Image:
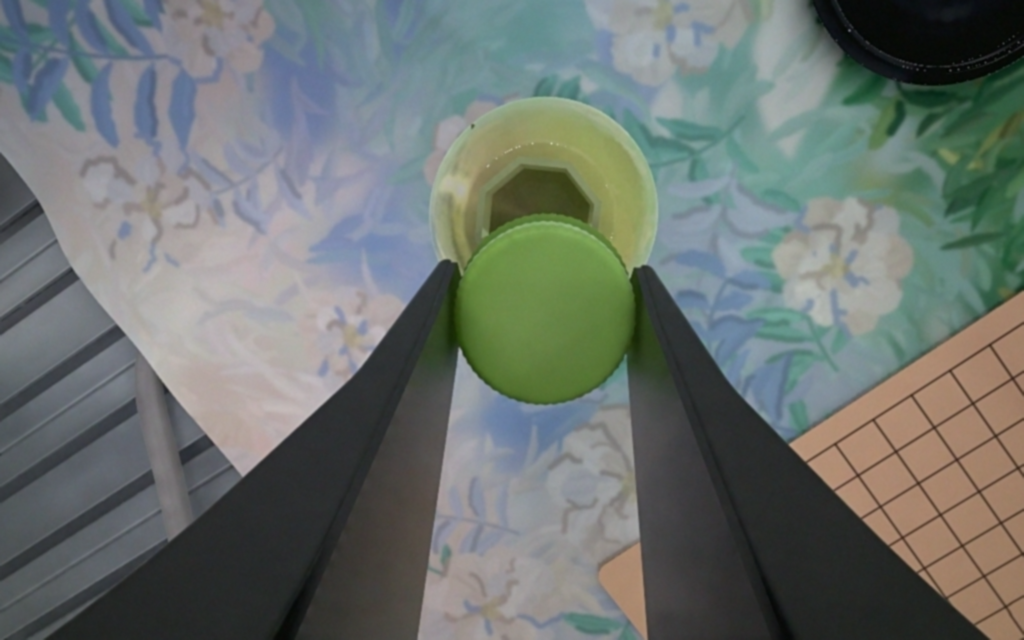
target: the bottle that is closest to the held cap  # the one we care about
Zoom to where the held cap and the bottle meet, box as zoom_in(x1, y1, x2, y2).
zoom_in(290, 80, 730, 520)
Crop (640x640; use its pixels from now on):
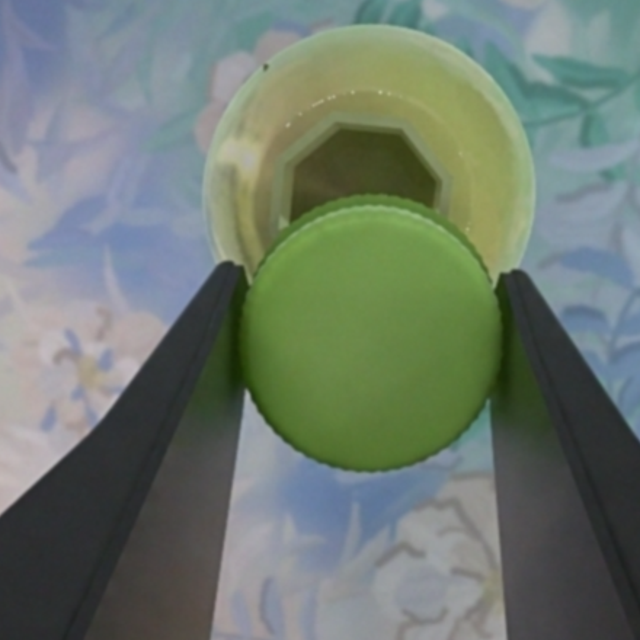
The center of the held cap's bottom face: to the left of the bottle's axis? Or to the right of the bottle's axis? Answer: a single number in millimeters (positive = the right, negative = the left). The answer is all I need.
1.7
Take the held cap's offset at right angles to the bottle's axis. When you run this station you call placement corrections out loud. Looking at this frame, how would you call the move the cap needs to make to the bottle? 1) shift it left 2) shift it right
1
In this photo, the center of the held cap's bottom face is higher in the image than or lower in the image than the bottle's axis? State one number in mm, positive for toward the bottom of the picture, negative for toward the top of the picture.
14.9
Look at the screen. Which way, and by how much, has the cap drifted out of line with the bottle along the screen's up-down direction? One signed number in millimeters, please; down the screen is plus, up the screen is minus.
+14.9 mm
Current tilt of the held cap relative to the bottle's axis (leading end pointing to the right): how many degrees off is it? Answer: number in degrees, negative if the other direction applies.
-1
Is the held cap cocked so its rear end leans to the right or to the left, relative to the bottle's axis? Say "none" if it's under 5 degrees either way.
none
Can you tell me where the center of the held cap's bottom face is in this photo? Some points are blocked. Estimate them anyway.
[370, 322]
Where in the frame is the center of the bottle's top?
[360, 205]
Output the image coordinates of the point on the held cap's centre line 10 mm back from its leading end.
[370, 335]
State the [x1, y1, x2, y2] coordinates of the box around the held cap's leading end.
[245, 193, 496, 444]
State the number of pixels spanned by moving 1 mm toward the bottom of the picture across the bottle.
7.2
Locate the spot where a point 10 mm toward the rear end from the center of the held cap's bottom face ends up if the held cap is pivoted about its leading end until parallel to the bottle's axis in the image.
[369, 334]
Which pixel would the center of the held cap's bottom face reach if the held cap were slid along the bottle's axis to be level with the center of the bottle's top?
[371, 311]
